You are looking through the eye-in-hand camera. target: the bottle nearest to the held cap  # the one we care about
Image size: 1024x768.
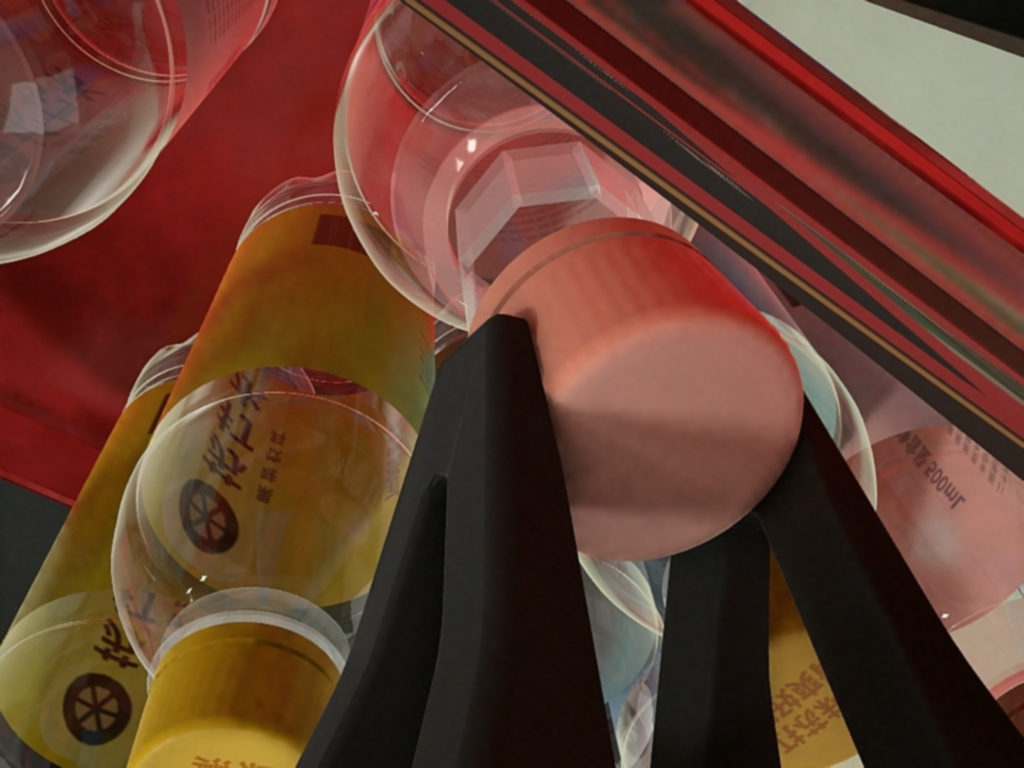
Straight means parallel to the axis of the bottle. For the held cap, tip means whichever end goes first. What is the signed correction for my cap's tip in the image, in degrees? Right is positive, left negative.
11°
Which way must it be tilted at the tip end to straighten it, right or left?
right
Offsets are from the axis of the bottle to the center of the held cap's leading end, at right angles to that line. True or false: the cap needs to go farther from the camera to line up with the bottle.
False
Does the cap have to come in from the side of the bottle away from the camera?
Yes
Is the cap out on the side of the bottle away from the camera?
Yes
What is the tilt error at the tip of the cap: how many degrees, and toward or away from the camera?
8° toward the camera
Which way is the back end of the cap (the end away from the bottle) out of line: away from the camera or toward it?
Away from the camera
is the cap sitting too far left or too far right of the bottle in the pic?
too far right
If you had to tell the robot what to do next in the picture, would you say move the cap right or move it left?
I'd say move it left.
